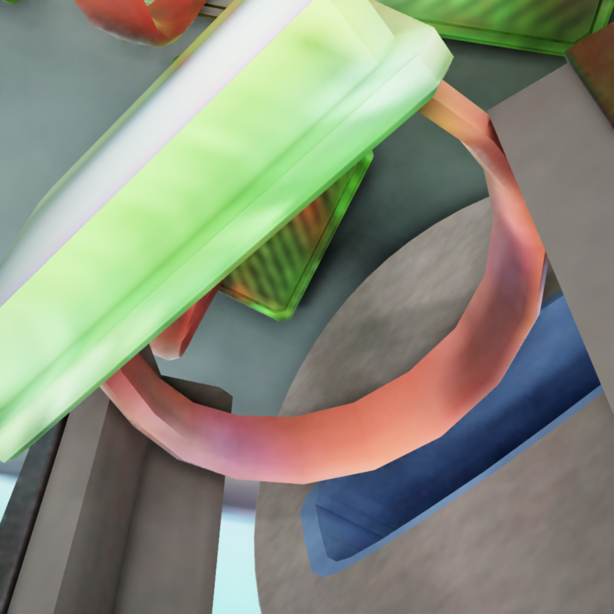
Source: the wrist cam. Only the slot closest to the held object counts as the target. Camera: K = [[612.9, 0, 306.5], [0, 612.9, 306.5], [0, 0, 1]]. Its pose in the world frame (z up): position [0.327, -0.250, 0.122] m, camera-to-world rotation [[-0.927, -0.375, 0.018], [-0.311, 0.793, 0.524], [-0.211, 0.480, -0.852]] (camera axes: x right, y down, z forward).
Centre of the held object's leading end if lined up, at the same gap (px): [430, 403]
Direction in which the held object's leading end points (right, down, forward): [0.65, 0.60, 0.46]
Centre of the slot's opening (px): [461, 424]
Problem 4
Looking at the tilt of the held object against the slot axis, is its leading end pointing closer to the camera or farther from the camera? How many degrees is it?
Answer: Closer, 3°
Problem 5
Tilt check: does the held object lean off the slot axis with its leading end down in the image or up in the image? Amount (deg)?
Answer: Down, 6°
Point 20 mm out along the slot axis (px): [362, 354]
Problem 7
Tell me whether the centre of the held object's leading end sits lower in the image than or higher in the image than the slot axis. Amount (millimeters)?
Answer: Lower, 0.3 mm
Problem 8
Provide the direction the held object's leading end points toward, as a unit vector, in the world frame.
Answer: [-0.82, 0.52, -0.24]
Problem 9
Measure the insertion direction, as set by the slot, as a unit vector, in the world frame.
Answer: [-0.83, 0.45, -0.34]
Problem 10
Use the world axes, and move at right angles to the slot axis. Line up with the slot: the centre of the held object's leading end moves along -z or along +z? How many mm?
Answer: -z, 0.7 mm
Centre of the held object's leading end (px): [432, 407]
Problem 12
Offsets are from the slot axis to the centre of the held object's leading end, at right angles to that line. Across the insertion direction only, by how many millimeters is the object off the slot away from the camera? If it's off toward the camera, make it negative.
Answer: -0.7 mm
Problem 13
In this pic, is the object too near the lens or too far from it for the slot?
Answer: Too near
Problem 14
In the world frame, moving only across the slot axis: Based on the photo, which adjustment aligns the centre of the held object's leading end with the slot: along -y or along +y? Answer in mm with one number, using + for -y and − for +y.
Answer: 0.0
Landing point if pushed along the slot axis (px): [463, 429]
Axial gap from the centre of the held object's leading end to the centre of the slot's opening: 6.7 mm
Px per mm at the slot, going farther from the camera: 5.9
